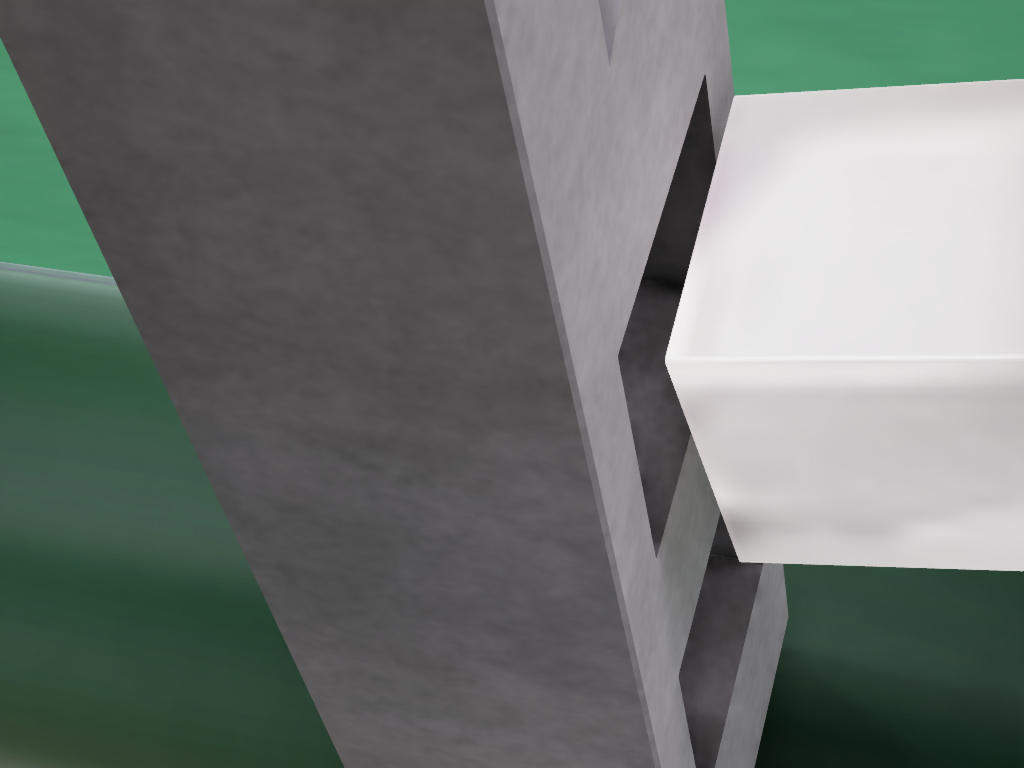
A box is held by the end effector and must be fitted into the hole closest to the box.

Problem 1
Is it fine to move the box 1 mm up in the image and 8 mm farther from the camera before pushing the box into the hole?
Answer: Not yet. That move goes the wrong way. Tilt the box's rear end 7 degrees down in the image and 6 degrees farther from the camera, pivoting on its leading end. Shift the box 1 mm up in the image and 8 mm closer to the camera. Then push it straight in.
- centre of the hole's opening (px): (680,318)
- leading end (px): (737,329)
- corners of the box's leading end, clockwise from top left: (734,93), (796,304), (740,564), (664,360)
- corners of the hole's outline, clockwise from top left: (705,72), (730,288), (656,559), (617,356)
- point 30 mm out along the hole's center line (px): (899,342)
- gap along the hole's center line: 6 mm
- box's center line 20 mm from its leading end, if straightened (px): (879,345)
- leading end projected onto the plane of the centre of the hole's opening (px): (692,324)
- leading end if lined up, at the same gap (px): (726,323)
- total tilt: 9 degrees
